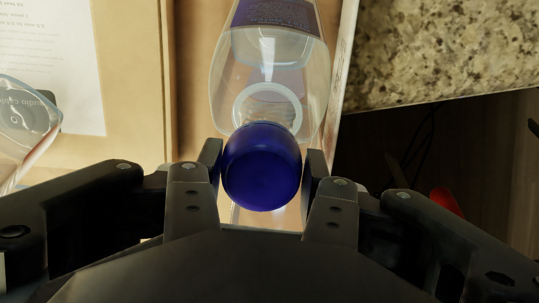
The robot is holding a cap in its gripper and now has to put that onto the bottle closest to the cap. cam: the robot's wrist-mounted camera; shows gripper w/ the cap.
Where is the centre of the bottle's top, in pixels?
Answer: (265, 134)

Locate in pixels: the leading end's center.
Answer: (262, 153)

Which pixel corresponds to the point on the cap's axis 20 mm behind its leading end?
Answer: (260, 178)

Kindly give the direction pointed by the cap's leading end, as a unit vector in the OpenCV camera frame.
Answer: [0.02, -0.46, 0.89]

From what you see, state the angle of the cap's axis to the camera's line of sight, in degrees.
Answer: 28°

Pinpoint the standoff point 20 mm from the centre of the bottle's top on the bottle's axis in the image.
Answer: (264, 158)

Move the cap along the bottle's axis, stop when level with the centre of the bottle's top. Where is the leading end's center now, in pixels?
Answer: (263, 135)

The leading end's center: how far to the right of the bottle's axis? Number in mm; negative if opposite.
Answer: -0.8

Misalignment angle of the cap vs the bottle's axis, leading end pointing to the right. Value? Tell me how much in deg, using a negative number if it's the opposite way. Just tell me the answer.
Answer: 0

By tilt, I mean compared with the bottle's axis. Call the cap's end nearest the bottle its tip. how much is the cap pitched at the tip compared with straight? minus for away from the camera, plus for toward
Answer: -3°
